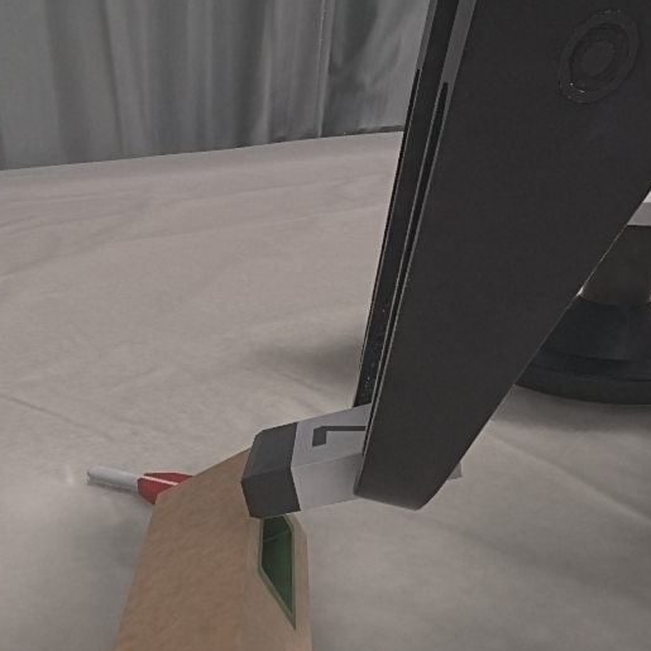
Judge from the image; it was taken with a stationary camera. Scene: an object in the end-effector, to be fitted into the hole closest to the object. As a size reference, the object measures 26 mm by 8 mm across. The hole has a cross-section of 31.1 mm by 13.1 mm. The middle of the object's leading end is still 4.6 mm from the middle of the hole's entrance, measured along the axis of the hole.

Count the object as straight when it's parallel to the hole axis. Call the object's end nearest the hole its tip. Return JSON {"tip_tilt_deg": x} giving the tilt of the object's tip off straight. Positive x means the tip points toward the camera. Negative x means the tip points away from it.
{"tip_tilt_deg": 4}
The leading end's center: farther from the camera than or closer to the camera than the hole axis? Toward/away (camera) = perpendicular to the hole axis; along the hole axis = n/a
closer
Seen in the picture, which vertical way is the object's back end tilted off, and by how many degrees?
Down, 13°
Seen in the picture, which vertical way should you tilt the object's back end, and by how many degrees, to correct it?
Up, 13°
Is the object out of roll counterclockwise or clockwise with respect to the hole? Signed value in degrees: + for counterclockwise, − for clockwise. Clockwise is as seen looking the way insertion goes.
-8
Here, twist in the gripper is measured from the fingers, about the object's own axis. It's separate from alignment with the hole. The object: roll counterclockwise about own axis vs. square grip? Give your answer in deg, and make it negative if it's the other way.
-7
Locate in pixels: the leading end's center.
[252, 473]
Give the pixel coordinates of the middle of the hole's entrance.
[278, 546]
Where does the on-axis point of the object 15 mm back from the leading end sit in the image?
[332, 455]
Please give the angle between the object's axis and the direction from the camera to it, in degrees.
79°
